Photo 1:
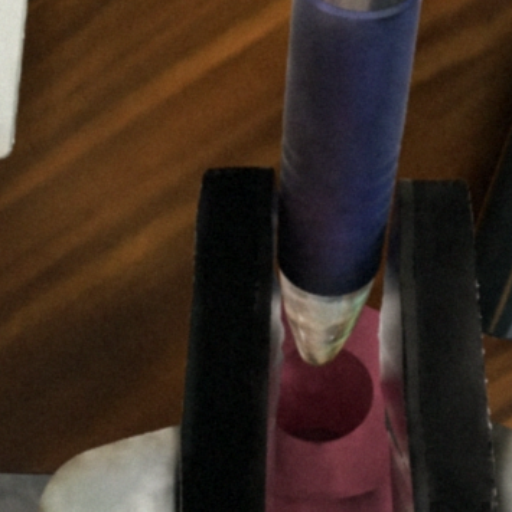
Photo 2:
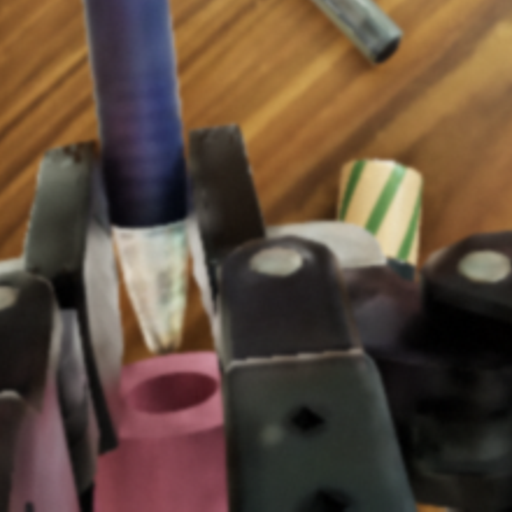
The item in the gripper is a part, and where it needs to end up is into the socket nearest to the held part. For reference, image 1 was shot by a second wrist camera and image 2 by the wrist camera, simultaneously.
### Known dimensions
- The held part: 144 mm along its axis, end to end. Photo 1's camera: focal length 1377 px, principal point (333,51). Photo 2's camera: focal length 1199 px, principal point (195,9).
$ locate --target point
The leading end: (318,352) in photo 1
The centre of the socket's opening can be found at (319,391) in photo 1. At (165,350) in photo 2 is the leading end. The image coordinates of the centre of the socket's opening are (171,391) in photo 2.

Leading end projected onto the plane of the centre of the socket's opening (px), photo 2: (170,387)
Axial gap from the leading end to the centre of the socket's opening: 5.1 mm
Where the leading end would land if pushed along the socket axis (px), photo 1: (316,379)
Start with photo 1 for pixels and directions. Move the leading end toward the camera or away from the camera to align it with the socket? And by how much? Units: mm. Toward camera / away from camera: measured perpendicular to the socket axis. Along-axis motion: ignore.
Toward, 1.6 mm
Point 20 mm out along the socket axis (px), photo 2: (152,244)
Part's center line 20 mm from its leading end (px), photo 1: (329,244)
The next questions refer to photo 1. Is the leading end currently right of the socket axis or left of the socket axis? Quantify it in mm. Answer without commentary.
Left, 0.3 mm
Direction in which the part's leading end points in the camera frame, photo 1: [-0.07, 0.70, 0.72]
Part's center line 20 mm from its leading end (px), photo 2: (148,206)
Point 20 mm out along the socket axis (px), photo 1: (325,277)
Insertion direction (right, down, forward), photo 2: [0.13, 0.99, 0.08]
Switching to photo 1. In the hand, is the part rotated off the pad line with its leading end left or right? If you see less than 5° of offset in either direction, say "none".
none
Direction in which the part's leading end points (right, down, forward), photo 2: [0.10, 0.98, 0.16]
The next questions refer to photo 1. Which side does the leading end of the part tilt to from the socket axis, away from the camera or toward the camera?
Away
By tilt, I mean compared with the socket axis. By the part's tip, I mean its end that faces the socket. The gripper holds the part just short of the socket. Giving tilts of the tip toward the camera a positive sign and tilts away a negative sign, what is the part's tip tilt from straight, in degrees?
-5°
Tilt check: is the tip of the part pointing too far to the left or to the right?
left
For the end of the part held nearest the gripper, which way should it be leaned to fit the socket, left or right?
left
